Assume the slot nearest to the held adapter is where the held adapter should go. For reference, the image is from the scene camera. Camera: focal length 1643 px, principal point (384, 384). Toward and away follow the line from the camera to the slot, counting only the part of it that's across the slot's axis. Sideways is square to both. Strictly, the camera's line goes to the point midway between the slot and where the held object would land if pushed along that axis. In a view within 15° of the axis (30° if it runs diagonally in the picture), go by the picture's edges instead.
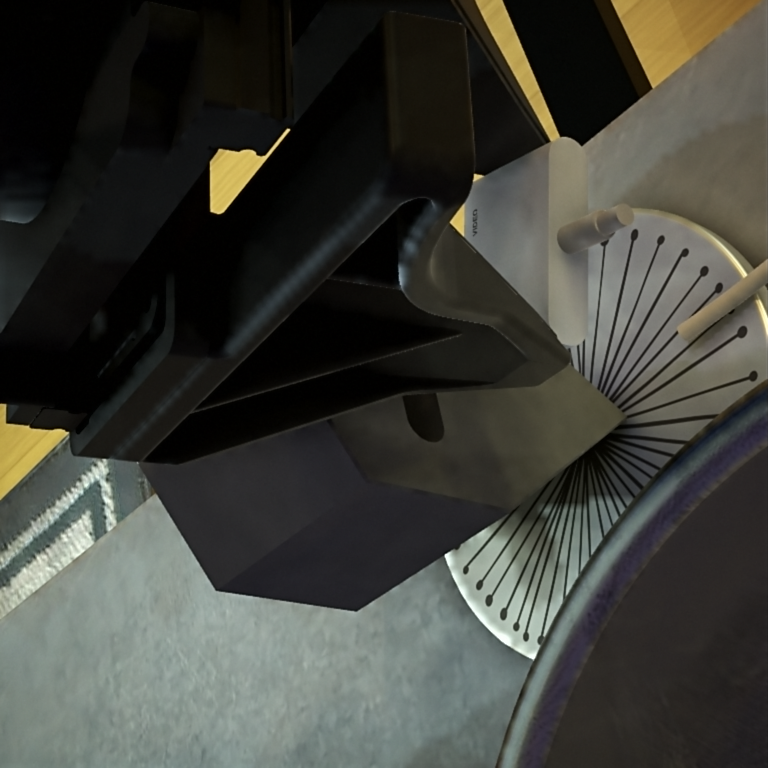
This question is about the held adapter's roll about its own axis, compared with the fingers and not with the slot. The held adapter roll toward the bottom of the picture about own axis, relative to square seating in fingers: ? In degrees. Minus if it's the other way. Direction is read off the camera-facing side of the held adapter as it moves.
0

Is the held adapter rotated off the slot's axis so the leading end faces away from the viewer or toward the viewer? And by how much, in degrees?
away, 20°

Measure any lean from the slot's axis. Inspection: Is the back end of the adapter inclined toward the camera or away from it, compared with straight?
The back end is inclined 20° toward the camera.

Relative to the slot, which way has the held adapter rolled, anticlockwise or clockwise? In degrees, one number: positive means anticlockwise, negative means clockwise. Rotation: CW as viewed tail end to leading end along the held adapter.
0

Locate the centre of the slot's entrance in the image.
(410, 355)

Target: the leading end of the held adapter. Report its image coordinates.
(481, 277)

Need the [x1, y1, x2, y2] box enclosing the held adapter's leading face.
[461, 181, 501, 375]

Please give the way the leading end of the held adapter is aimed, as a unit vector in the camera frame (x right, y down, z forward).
[-0.53, 0.19, 0.83]

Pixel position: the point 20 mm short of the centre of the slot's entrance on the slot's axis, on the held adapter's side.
(479, 302)

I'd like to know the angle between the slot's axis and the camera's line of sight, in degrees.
54°

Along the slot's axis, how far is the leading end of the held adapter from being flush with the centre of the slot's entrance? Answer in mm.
24 mm

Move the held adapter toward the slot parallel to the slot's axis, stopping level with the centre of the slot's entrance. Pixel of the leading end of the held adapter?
(401, 340)

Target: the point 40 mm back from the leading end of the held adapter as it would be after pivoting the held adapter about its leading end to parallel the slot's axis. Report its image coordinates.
(637, 154)
